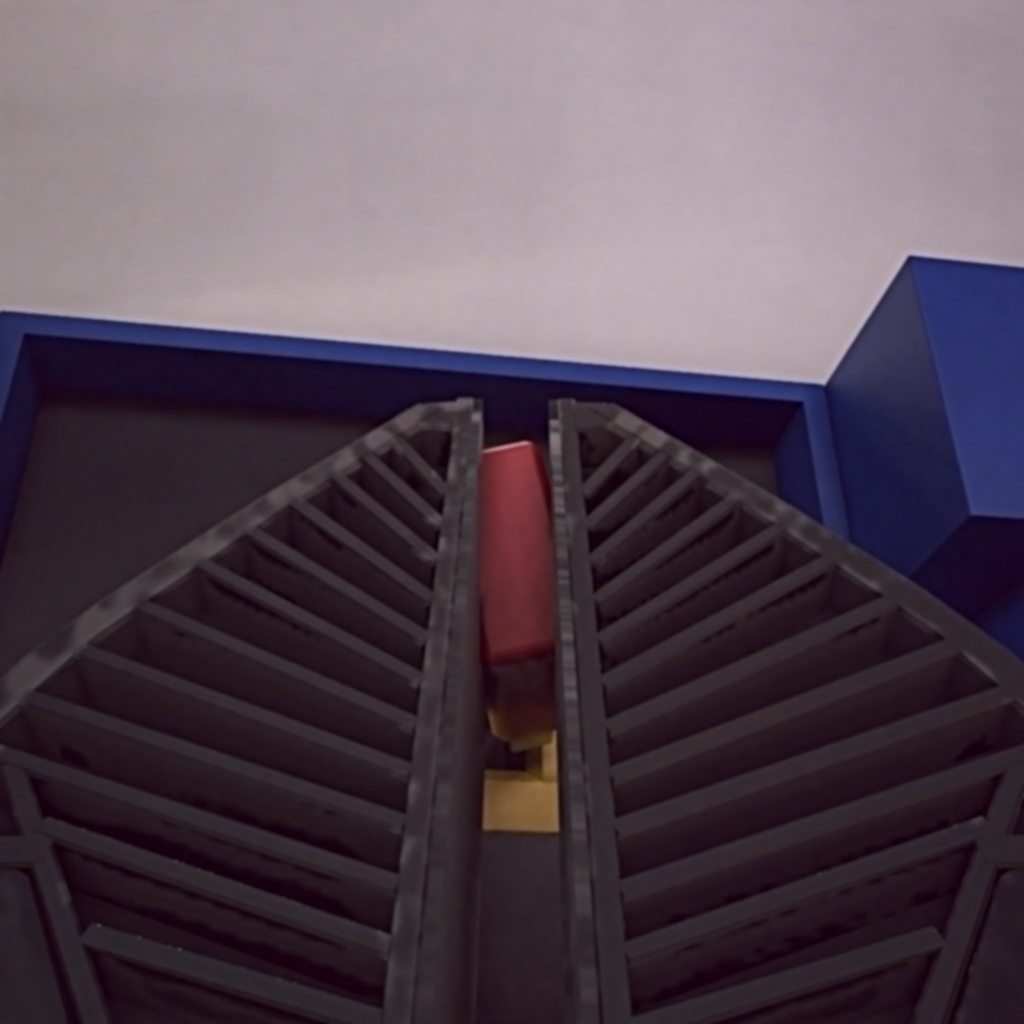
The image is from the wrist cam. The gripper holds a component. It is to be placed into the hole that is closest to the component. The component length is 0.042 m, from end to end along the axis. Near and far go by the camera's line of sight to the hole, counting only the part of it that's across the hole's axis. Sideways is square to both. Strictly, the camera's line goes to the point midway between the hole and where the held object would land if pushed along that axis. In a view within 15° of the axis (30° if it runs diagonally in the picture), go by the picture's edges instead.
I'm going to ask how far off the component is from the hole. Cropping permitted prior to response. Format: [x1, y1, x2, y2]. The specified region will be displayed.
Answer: [290, 400, 780, 890]
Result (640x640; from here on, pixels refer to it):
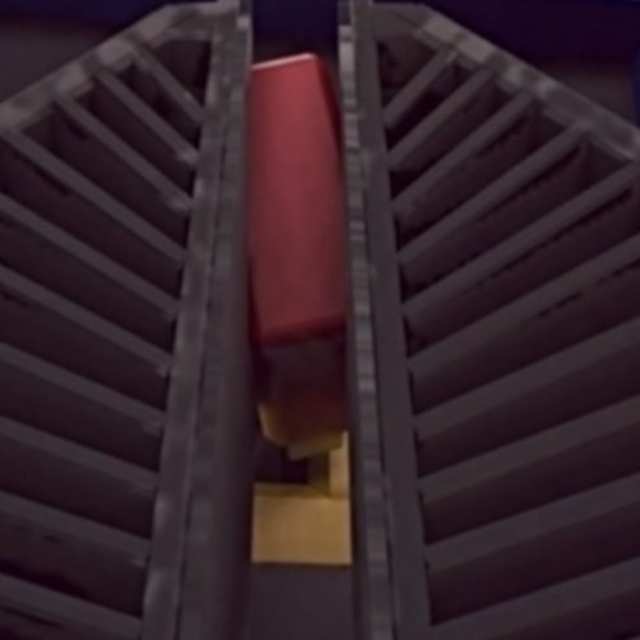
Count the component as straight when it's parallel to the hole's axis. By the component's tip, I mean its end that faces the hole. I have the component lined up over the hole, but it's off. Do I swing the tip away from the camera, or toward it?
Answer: Toward the camera.
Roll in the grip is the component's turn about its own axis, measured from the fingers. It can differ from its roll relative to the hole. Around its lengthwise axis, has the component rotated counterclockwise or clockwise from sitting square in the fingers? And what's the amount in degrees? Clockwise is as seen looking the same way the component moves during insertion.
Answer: counterclockwise, 12°
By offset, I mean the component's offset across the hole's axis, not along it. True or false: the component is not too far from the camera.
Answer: False
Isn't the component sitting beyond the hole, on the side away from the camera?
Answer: Yes
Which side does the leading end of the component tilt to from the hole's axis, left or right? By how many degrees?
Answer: right, 6°
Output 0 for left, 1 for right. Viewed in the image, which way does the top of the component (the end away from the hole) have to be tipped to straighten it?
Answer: 1
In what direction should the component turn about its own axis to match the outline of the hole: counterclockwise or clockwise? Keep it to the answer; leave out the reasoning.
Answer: clockwise
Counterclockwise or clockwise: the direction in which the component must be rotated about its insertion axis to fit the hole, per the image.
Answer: clockwise
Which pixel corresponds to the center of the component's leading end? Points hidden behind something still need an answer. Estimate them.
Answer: [300, 383]
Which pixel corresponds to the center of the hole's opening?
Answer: [273, 399]
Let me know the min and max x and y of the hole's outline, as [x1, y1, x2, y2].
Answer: [224, 311, 323, 491]
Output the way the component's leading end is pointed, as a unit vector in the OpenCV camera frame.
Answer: [0.02, 0.39, 0.92]
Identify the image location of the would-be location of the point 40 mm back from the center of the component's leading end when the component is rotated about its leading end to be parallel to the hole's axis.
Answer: [414, 120]
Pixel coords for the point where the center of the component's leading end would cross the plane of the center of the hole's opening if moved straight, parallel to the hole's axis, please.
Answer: [294, 395]
